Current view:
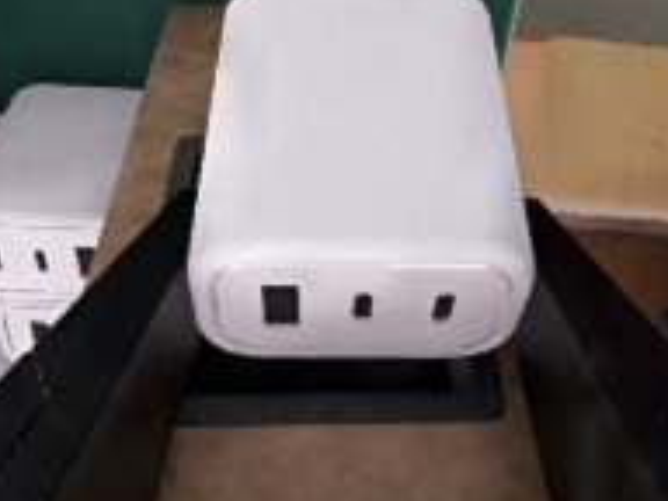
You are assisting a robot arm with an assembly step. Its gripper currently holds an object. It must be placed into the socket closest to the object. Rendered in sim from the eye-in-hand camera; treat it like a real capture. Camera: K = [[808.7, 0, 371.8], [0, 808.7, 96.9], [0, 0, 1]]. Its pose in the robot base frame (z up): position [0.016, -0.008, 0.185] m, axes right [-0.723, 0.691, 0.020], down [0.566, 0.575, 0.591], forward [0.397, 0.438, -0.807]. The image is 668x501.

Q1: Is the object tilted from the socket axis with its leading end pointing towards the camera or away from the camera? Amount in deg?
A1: 11° away
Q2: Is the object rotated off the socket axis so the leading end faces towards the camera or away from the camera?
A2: Away
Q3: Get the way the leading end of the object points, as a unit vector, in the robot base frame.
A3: [0.72, 0.67, -0.19]
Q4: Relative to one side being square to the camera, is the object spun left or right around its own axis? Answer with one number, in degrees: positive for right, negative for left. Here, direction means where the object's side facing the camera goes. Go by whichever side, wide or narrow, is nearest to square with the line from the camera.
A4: +4
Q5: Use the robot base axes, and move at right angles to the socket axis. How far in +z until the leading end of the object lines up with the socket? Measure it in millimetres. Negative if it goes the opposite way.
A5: 0
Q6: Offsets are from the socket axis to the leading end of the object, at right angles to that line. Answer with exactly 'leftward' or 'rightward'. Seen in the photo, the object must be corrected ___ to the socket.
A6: leftward
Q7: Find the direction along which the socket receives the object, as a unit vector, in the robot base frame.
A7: [0.72, 0.69, 0.00]
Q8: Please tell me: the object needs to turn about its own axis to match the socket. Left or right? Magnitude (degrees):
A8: 1° right
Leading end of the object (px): (354, 213)
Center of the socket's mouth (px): (315, 253)
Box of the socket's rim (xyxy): [148, 150, 475, 396]
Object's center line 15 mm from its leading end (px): (358, 156)
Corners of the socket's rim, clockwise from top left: (196, 150), (434, 151), (475, 391), (148, 396)
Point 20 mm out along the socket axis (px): (316, 166)
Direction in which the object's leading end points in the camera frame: [-0.06, 0.68, 0.73]
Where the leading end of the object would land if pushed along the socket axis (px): (352, 256)
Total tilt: 11°
